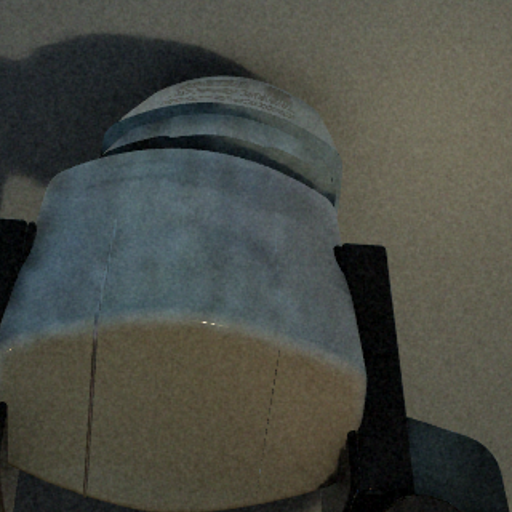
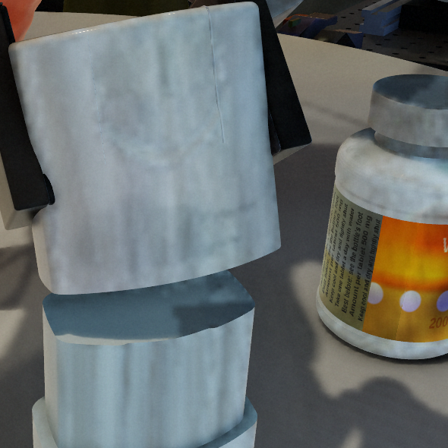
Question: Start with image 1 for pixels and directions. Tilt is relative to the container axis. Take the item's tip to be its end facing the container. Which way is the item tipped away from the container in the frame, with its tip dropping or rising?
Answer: rising
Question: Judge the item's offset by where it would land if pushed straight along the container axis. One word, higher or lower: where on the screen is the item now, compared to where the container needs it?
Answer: lower
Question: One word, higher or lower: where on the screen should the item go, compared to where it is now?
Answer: higher
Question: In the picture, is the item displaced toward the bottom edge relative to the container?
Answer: Yes
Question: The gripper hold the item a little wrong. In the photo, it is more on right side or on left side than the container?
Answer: Left side
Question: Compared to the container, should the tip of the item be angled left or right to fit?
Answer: Right.
